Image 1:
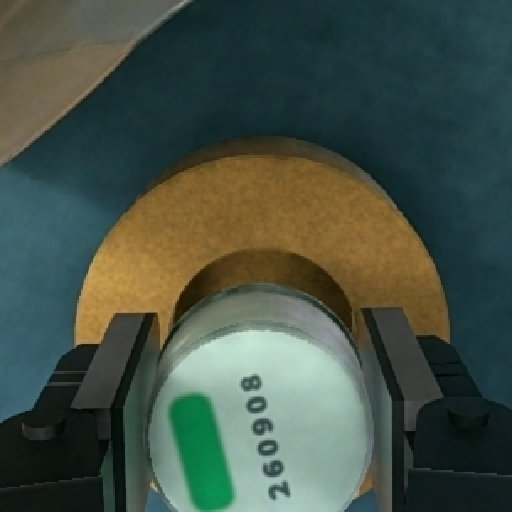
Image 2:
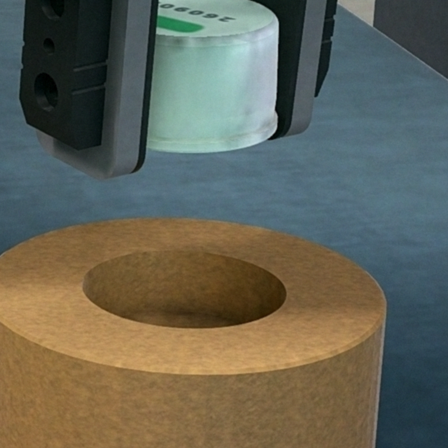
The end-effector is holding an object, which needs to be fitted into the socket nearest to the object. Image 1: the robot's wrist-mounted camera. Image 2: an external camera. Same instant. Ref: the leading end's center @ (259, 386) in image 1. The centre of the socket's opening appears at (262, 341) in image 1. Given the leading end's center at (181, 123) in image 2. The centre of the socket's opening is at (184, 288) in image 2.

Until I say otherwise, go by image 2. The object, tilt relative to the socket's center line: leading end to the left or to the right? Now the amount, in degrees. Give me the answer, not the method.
0°

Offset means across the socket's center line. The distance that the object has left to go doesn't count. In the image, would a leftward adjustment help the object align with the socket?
No

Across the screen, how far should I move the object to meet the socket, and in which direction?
2 mm to the right

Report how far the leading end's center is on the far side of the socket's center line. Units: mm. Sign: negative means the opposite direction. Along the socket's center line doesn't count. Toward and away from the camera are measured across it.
2

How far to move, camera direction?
2 mm toward the camera.

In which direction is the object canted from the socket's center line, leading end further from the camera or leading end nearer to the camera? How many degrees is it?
1° nearer

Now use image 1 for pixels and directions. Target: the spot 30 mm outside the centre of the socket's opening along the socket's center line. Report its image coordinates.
(261, 402)

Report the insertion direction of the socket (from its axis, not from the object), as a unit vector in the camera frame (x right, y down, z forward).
[-0.01, -0.05, 1.00]

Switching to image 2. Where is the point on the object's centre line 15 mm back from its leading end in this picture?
(184, 41)

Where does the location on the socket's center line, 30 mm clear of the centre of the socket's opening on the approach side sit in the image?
(192, 129)

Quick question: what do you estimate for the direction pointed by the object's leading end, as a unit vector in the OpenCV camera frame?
[-0.05, 0.94, 0.33]

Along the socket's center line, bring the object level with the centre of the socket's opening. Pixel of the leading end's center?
(172, 283)

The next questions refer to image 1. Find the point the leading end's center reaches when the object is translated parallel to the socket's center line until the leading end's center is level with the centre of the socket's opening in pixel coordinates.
(261, 326)

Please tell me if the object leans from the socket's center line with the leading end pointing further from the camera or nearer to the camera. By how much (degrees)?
1° further
